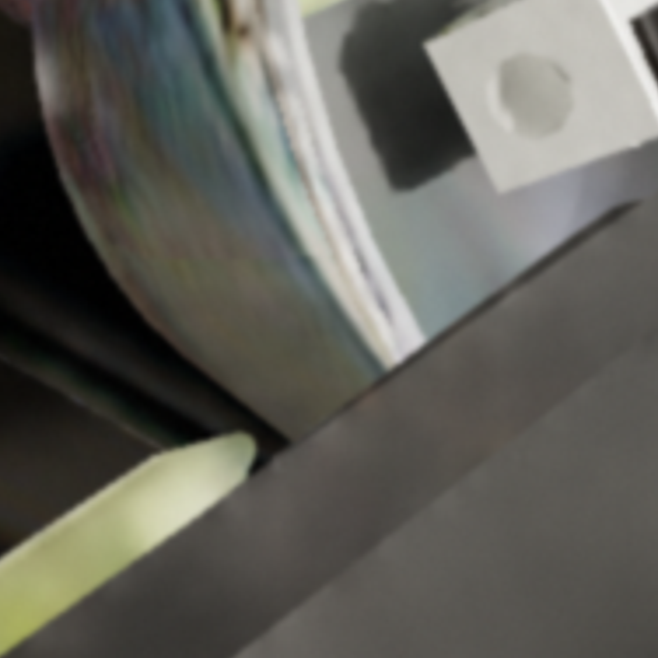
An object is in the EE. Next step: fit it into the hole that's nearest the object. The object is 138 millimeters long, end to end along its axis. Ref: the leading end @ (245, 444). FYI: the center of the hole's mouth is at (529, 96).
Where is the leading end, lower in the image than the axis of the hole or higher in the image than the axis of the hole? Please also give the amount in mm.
Lower, 12.6 mm

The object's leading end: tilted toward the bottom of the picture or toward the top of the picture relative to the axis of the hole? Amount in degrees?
Up, 1°

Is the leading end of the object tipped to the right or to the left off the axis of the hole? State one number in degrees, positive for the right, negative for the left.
4

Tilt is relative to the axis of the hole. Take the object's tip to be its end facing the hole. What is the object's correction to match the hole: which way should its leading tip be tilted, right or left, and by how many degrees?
Left, 4 degrees

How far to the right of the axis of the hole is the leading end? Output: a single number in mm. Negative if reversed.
3.4

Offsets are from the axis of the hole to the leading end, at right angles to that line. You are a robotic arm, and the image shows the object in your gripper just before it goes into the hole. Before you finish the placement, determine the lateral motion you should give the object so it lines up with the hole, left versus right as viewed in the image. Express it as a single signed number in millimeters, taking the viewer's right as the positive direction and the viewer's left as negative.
-3.4 mm
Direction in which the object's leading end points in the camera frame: [0.62, -0.40, 0.68]
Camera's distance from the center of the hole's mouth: 27.7 cm
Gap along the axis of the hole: 117.8 mm
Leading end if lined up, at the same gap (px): (226, 362)
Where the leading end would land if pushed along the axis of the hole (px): (536, 156)
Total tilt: 4°
